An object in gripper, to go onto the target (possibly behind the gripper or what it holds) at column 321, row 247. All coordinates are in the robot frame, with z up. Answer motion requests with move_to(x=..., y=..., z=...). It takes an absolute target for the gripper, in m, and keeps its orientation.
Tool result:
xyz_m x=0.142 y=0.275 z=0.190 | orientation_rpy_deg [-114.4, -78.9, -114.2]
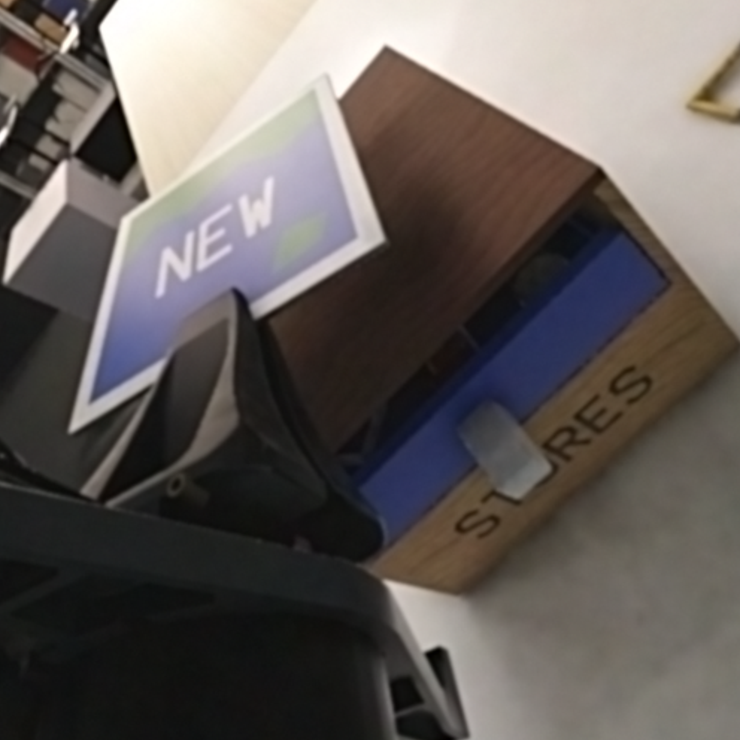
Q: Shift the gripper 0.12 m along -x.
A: move_to(x=0.022, y=0.275, z=0.190)
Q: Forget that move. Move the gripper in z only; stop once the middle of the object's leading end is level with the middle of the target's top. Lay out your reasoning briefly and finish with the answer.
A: Now at x=0.142 y=0.275 z=0.190
Move by x=0.000 y=0.000 z=-0.045
x: 0.142 + 0.000 = 0.142
y: 0.275 + 0.000 = 0.275
z: 0.190 - 0.045 = 0.145
=> move_to(x=0.142, y=0.275, z=0.145)
